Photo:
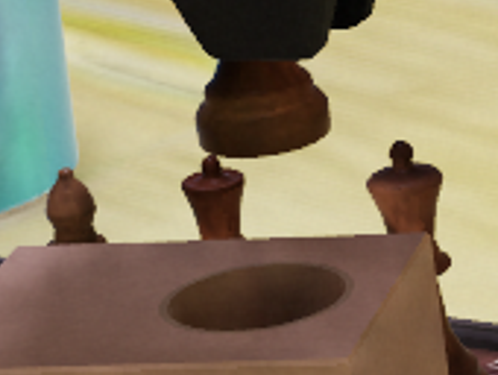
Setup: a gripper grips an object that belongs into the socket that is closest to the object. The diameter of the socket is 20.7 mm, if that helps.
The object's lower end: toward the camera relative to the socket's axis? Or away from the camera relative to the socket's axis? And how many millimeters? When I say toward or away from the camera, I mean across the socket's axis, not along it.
11 mm away

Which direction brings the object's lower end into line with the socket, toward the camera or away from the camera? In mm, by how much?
11 mm toward

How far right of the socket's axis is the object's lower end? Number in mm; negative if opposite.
4

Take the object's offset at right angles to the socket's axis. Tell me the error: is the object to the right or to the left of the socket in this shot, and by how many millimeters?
To the right, 4 millimeters

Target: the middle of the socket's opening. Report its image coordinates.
(256, 297)

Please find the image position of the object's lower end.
(265, 137)

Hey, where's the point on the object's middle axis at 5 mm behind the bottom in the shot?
(259, 96)

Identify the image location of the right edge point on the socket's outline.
(346, 284)

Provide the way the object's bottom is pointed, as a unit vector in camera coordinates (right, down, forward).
[0.11, 0.94, 0.31]

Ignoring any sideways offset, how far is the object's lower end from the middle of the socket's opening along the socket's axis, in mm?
15 mm

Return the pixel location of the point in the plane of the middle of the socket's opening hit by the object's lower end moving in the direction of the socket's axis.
(282, 261)

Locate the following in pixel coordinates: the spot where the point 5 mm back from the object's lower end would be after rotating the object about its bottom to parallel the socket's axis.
(259, 96)
